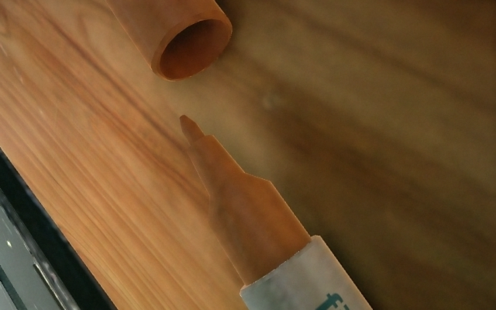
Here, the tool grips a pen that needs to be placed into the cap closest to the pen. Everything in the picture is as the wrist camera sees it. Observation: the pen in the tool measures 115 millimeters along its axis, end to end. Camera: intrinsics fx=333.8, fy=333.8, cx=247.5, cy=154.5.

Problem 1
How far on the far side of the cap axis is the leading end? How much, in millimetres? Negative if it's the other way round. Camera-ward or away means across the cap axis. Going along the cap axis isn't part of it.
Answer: 4.1
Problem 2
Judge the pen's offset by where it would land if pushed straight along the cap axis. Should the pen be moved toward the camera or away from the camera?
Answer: toward the camera
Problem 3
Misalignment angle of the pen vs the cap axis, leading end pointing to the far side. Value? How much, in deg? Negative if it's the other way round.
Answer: 1
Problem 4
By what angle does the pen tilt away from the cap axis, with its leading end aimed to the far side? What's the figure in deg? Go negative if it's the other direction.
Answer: 1
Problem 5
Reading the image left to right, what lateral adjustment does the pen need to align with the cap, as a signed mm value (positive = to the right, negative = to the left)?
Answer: +6.8 mm
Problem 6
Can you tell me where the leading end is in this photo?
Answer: (182, 116)
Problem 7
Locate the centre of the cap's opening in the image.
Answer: (195, 51)
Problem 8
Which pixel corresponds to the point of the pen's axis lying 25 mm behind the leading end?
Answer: (283, 268)
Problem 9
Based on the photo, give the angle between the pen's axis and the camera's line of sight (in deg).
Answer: 65°
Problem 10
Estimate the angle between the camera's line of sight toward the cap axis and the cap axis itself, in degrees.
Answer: 59°
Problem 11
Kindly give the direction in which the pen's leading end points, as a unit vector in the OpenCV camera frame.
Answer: [-0.56, -0.80, 0.23]
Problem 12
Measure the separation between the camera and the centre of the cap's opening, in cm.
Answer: 4.8 cm
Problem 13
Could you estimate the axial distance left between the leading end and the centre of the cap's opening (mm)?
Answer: 5.0 mm
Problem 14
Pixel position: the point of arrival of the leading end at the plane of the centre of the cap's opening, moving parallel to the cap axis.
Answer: (164, 90)
